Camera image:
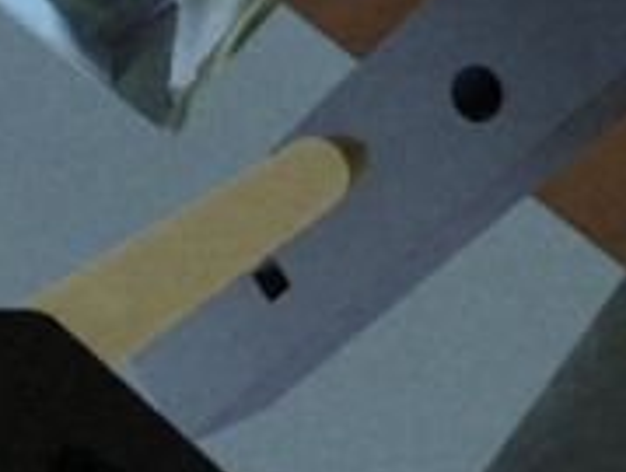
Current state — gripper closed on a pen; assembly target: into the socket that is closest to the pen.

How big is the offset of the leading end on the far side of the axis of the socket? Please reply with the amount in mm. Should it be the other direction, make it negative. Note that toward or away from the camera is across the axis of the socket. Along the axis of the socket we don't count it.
1.5
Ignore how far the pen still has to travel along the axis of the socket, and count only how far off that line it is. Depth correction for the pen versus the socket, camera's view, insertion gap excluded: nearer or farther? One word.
nearer
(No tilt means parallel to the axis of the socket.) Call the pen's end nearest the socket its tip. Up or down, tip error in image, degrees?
Up 8°
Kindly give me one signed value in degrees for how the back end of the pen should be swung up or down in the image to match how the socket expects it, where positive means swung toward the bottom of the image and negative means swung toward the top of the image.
-8°
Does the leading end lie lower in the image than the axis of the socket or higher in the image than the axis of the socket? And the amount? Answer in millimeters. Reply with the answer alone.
Lower, 3.4 mm
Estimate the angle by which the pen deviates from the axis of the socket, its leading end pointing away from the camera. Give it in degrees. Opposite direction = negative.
13
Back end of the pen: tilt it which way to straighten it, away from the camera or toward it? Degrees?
Away from the camera, 13°
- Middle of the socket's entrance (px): [476, 93]
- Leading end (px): [362, 146]
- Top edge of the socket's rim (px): [469, 64]
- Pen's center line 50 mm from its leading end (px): [186, 264]
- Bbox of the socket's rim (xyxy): [451, 64, 502, 122]
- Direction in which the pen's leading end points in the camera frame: [0.40, -0.25, 0.88]
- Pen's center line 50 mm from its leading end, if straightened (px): [86, 215]
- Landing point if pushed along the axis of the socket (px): [473, 118]
